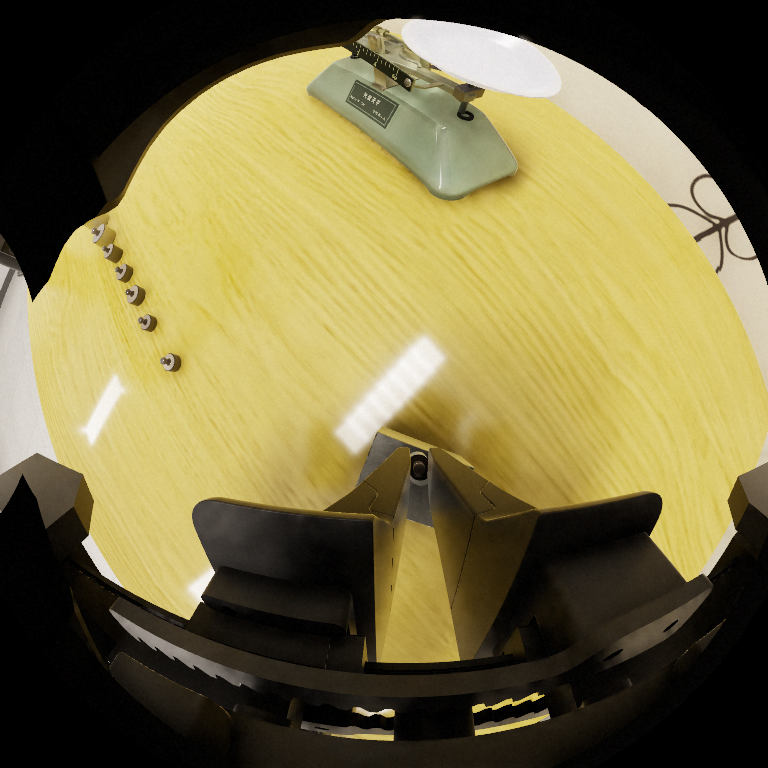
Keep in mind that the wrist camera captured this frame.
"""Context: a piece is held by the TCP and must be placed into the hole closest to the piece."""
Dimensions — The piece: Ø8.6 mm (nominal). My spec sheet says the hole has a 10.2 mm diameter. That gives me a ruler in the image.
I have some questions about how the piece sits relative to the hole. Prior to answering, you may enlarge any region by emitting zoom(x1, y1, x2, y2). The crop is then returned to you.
zoom(350, 420, 450, 520)
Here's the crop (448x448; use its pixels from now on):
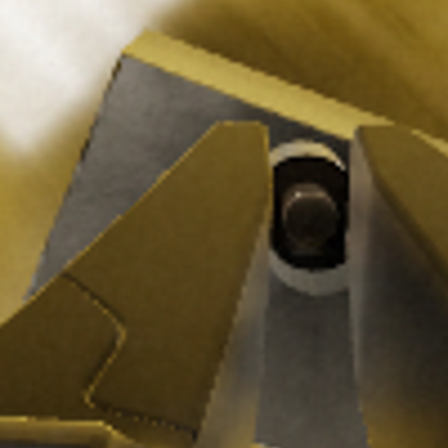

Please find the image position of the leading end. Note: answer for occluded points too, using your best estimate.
(300, 188)

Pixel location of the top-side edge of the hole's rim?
(322, 183)

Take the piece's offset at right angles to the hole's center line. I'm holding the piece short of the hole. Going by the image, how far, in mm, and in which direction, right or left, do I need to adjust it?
2.0 mm, right

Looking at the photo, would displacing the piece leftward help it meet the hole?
No

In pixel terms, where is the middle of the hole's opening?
(321, 239)

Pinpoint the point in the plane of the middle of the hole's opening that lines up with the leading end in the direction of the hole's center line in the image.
(299, 186)

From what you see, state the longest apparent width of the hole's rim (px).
115

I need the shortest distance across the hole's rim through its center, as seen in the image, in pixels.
109

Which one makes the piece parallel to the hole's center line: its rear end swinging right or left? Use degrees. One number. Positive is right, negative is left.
-1.3

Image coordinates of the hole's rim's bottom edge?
(320, 294)

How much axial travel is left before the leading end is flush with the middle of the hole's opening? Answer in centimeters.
Unclear when looking along the axis: about 0.00 to 0.60 cm. A look from the side would settle it.

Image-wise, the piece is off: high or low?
High

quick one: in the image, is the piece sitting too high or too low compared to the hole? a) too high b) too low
a

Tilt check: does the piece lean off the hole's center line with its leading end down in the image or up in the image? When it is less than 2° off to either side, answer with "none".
none

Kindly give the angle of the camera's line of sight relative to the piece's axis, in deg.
11.9

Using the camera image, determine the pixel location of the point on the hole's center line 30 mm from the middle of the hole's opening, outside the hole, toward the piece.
(347, 335)

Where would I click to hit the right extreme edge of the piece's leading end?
(349, 187)

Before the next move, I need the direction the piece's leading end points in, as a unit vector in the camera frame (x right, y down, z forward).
[0.04, 0.06, 1.00]

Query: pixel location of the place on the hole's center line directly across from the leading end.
(322, 242)
